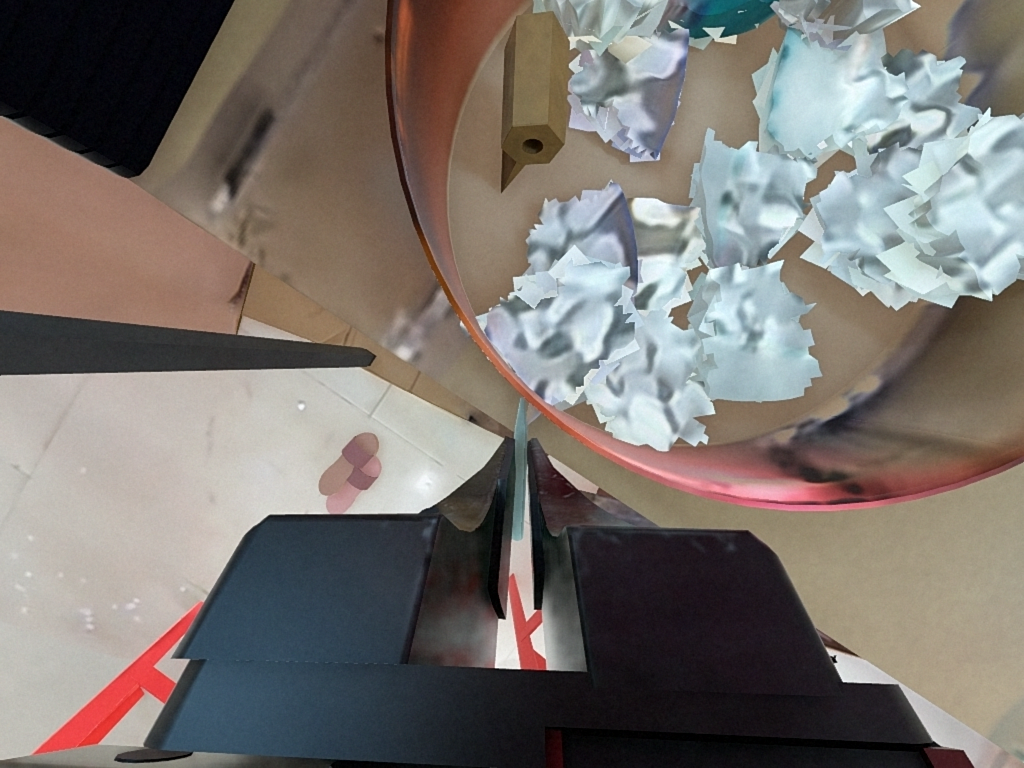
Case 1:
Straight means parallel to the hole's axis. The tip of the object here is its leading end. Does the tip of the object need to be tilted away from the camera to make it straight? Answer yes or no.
yes
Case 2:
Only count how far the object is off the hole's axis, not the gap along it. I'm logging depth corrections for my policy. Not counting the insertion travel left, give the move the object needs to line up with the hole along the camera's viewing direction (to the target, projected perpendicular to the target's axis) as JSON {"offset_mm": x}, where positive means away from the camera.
{"offset_mm": 2.6}
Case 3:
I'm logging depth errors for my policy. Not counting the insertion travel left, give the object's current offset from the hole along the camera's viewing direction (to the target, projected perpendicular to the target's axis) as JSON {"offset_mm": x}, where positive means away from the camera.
{"offset_mm": -2.6}
